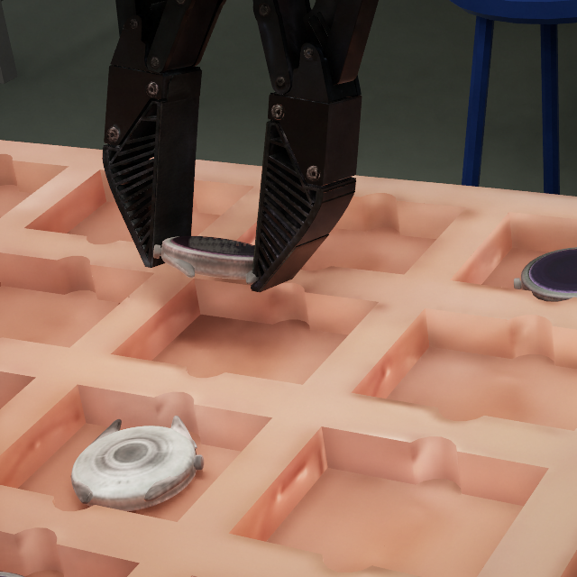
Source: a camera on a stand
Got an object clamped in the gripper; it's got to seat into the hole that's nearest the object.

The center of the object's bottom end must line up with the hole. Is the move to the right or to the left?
Right
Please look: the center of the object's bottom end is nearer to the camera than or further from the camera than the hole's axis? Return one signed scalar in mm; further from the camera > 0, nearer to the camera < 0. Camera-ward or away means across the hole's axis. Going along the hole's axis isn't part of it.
+24.5
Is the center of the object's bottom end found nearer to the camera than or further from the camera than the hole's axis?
Further
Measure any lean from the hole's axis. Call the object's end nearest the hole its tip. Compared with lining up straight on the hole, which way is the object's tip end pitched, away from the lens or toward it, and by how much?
Toward the lens, 15.1°
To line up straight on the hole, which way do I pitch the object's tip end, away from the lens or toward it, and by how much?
Away from the lens, 15.1°
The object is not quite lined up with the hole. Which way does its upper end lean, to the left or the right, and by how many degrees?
To the right, 17.3°
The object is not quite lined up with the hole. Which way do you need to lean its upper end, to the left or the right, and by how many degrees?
To the left, 17.3°
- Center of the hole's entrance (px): [245, 329]
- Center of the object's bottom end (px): [215, 272]
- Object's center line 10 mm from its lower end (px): [219, 246]
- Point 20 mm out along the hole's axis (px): [237, 280]
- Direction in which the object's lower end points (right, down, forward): [-0.14, 0.97, 0.18]
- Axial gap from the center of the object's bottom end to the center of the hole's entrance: 12.7 mm
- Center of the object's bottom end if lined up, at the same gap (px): [240, 298]
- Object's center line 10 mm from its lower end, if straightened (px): [211, 248]
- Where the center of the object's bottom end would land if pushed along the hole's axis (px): [220, 302]
